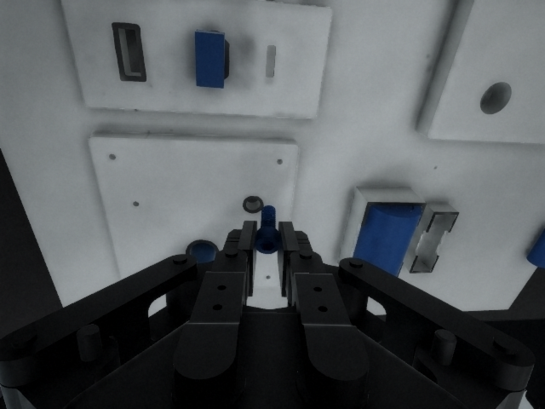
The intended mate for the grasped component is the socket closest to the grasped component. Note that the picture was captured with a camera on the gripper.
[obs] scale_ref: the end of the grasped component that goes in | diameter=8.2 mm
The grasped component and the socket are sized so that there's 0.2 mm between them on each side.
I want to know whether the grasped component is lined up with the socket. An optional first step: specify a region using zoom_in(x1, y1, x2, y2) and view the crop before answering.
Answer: zoom_in(220, 160, 320, 260)
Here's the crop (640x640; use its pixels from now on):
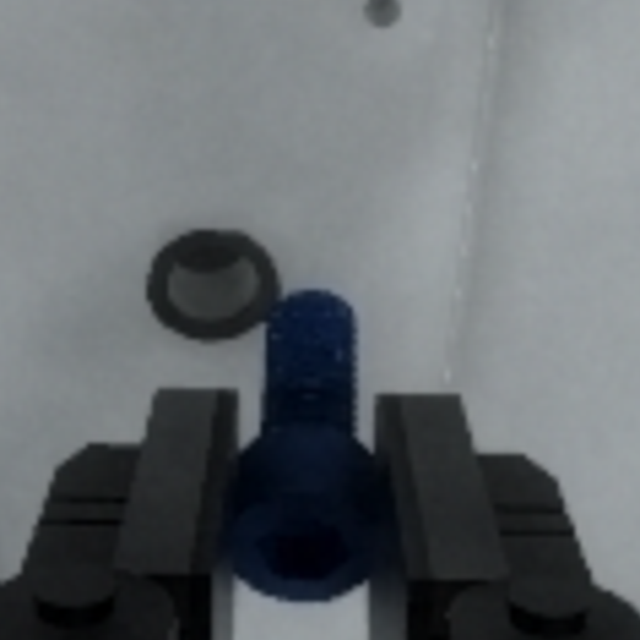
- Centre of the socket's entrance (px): (213, 286)
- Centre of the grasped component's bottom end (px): (311, 320)
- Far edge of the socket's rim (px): (219, 325)
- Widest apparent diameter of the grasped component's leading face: 89 px
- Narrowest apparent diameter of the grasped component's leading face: 69 px
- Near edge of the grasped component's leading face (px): (306, 285)
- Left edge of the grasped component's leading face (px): (266, 323)
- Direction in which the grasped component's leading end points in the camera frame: [0.02, -0.62, 0.78]
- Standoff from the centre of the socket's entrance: 11.3 mm
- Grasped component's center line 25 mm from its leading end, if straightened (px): (343, 487)
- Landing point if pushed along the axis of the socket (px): (299, 257)
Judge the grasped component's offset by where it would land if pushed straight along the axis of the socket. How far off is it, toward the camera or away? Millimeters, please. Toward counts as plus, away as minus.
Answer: +1.7 mm
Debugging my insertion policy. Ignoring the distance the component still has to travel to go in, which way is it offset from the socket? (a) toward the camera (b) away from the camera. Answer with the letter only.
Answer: a
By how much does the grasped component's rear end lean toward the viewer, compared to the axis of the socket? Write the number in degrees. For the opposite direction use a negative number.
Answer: -6.4
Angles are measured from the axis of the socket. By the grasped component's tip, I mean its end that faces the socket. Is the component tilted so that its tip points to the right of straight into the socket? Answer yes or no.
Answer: yes
